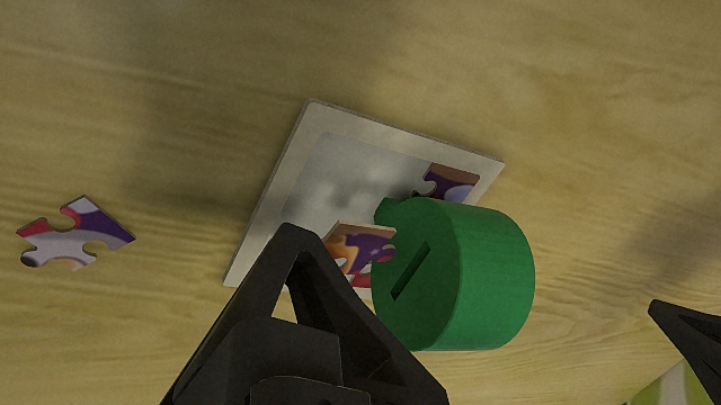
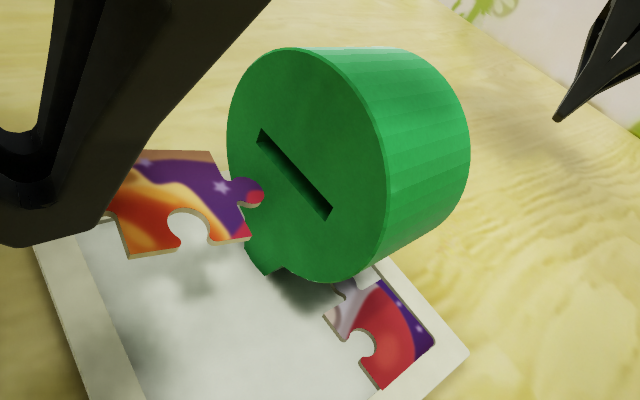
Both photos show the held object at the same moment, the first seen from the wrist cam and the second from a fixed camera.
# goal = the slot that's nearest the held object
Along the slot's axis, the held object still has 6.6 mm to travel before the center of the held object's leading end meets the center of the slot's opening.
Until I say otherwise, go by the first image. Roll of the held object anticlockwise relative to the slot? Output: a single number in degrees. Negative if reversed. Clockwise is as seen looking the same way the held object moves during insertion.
-5
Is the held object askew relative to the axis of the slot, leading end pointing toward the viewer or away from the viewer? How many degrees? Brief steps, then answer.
If it were straight, the held object would be seen about 56° from end-on
It's seen about 45° from end-on
Its rear end leans 56 - 45 = 11° toward the viewer, so its leading end points away from the viewer
So: 11° away
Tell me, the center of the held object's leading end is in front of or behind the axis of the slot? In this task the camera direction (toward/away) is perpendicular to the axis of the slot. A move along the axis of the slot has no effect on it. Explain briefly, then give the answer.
The first image: leading end at (393, 254), slot at (409, 271)
The second image: leading end at (261, 191), slot at (291, 172)
Let g be the gap along the axis, d the offset away from the first image's camera, and s the offset downward in the first image
s ≈ -6.9 mm
In the first image it looks 7.4 mm out along the axis: 0.81 g + 0.58 d + 0.01 s = 7.4
In the second image it looks 2.6 mm across the axis (down is positive): 0.99 d + 0.14 s = 2.6
Solving: g = 6.6 mm, d = 3.6 mm
So: behind
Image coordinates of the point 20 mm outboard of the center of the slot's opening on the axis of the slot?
(369, 268)
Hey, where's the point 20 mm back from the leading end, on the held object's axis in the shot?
(358, 250)
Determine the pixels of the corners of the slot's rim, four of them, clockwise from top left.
(425, 239), (431, 249), (394, 302), (390, 291)
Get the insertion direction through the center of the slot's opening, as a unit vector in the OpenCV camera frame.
[0.86, 0.14, 0.48]
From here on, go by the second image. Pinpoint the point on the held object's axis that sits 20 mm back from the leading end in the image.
(195, 195)
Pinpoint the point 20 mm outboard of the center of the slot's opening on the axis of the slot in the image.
(231, 190)
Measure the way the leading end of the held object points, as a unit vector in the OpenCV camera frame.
[0.72, -0.06, 0.69]
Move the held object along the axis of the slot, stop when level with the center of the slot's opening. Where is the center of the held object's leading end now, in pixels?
(279, 185)
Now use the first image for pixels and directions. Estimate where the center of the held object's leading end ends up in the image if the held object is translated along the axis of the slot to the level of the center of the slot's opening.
(405, 255)
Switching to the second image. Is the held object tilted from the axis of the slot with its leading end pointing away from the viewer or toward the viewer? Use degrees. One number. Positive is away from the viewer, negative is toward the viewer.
2
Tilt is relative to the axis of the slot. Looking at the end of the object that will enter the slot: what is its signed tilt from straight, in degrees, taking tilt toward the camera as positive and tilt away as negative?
-2°
